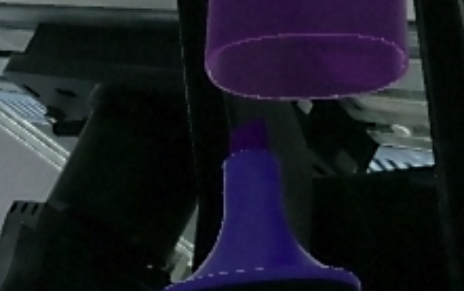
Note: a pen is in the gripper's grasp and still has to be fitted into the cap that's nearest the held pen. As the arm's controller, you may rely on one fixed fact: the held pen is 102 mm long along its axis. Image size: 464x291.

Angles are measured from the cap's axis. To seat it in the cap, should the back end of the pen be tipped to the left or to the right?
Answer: left
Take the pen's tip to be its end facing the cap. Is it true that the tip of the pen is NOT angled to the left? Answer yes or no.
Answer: no
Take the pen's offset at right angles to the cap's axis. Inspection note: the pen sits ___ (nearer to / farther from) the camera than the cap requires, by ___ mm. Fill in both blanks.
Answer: Farther from, 10.2 mm
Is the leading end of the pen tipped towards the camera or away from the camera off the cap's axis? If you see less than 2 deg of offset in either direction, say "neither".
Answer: neither
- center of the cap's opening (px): (306, 68)
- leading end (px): (249, 120)
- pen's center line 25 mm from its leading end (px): (258, 286)
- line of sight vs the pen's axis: 60 deg
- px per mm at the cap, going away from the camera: 4.1
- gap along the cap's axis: 0.0022 m
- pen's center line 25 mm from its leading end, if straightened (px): (245, 287)
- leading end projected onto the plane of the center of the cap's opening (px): (249, 106)
